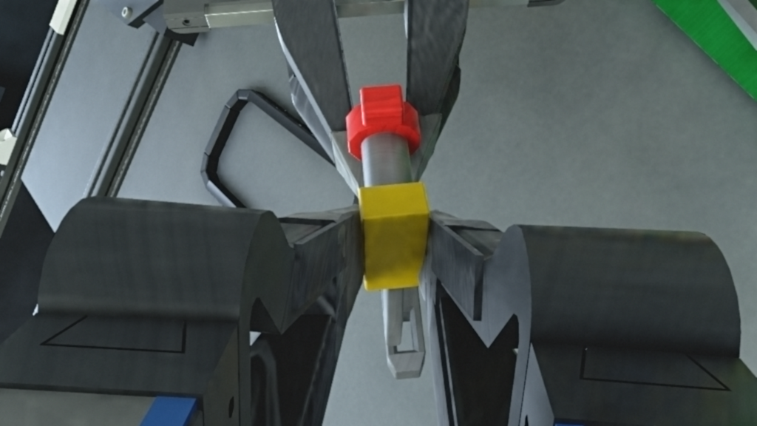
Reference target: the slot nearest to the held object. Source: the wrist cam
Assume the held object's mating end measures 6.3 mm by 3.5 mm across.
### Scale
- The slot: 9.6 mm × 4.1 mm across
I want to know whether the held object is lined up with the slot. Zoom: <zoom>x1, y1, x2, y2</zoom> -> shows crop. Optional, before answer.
<zoom>300, 230, 470, 400</zoom>
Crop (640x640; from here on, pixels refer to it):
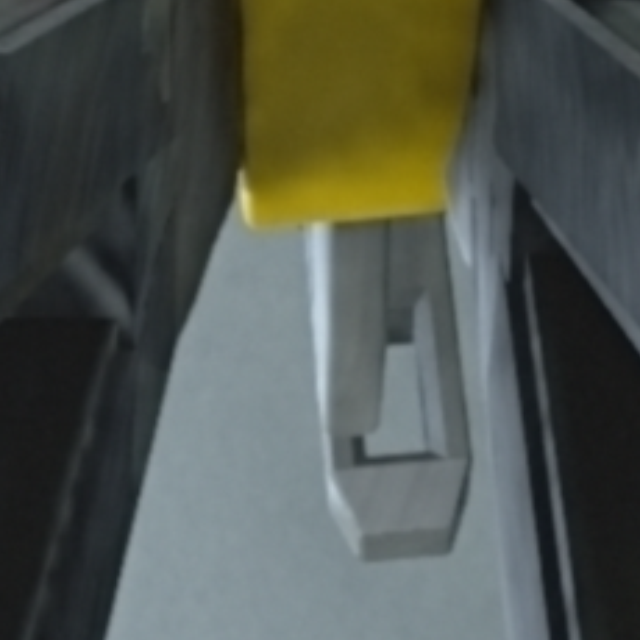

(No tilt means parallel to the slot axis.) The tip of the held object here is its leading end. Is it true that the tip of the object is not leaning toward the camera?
No

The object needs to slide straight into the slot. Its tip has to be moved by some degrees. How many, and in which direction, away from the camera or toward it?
12.7 degrees, away from the camera.

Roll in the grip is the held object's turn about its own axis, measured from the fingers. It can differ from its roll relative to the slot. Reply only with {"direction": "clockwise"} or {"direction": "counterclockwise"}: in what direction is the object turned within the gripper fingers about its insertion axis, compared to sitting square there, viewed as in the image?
{"direction": "counterclockwise"}

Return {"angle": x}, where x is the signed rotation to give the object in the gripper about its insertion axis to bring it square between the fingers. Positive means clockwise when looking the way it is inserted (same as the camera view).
{"angle": 10.1}

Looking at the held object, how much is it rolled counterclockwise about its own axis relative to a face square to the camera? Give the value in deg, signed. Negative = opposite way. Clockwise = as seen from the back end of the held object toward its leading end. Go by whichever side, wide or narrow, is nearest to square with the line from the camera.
7.4

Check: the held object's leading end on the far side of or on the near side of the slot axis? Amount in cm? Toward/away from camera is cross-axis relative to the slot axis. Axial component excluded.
0.36 cm to the near side

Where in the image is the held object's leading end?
(348, 410)

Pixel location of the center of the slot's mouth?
(391, 375)

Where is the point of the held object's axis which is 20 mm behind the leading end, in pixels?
(350, 222)

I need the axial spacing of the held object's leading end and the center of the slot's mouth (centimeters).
0.40

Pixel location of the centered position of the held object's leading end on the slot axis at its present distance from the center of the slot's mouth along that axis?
(391, 354)

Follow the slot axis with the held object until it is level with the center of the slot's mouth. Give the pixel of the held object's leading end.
(349, 431)

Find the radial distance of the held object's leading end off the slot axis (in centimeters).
0.44
